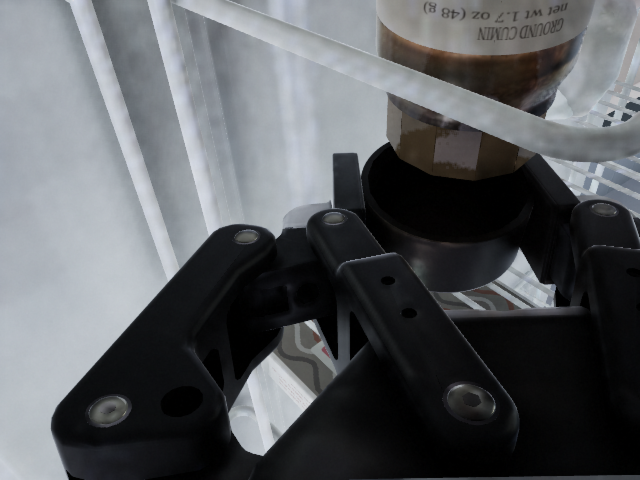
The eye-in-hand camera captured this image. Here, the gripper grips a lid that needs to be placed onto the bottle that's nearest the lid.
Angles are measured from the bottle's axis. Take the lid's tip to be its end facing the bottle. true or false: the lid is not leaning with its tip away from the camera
true
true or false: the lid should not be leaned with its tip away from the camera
false
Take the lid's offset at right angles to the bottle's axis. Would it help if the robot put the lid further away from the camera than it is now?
Yes
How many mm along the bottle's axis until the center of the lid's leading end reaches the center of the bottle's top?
7 mm
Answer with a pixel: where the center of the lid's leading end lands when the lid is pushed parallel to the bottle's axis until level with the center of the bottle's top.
[449, 160]
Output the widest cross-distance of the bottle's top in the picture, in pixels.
149 px
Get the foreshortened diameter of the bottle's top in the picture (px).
82 px
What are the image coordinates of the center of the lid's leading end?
[446, 181]
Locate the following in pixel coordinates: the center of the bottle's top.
[461, 134]
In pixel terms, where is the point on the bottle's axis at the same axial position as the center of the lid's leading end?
[458, 155]
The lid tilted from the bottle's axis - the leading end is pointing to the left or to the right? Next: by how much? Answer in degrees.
Right, 2°
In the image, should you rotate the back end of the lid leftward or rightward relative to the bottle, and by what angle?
Rightward, 2°
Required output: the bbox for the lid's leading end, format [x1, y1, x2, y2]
[360, 130, 535, 243]
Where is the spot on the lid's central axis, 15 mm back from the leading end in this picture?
[439, 223]
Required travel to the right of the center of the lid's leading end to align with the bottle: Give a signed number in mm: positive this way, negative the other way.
+2
